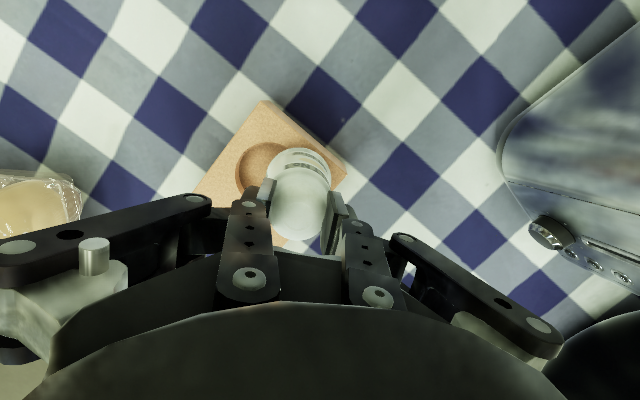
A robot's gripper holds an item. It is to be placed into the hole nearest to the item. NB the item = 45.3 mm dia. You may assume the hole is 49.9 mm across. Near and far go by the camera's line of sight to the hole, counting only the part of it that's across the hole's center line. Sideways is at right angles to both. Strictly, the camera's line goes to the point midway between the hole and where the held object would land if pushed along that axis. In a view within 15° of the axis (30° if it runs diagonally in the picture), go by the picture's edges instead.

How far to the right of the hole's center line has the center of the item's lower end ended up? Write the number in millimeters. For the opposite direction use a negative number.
+18.3
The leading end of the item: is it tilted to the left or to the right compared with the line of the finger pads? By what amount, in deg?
0 deg
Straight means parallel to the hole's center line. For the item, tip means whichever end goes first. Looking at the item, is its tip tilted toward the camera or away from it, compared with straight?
away
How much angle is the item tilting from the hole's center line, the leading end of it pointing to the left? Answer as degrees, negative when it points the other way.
+4
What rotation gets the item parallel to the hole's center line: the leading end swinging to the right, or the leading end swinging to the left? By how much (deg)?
4 deg right
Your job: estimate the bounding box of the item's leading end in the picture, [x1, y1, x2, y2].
[266, 147, 330, 210]
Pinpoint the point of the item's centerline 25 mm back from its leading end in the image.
(298, 189)
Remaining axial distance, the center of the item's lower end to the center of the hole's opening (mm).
2.6 mm
